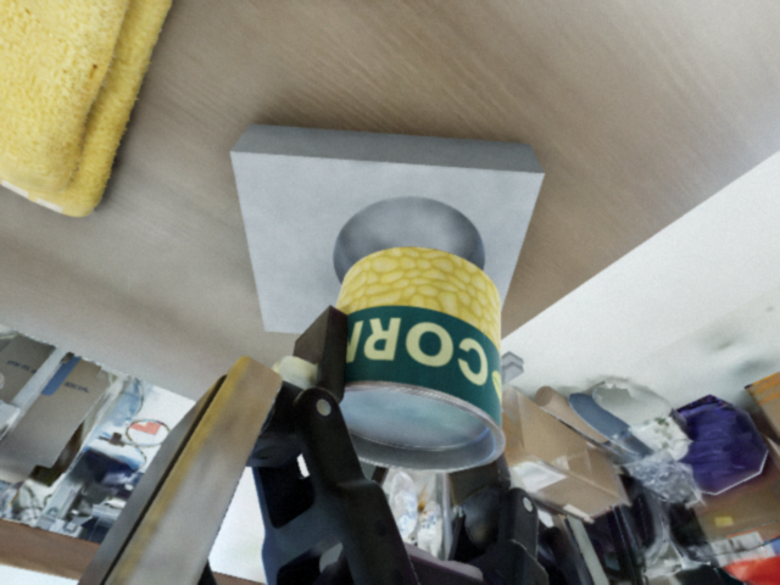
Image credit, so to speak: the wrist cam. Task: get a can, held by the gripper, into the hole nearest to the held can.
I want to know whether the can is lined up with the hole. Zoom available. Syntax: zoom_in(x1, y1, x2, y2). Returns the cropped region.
zoom_in(200, 120, 640, 560)
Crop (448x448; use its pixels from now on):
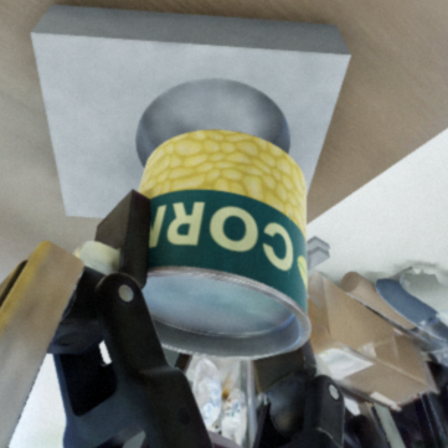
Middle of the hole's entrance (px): (212, 146)
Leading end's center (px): (223, 187)
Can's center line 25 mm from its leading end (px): (215, 240)
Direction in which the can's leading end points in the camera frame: [0.16, -0.76, 0.63]
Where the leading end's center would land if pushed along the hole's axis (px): (222, 147)
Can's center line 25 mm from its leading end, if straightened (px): (224, 235)
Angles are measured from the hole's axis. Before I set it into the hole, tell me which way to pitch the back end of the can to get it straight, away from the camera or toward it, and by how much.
Toward the camera by 8°
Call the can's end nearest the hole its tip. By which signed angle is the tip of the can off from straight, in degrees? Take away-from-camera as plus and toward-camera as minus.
-8°
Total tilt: 11°
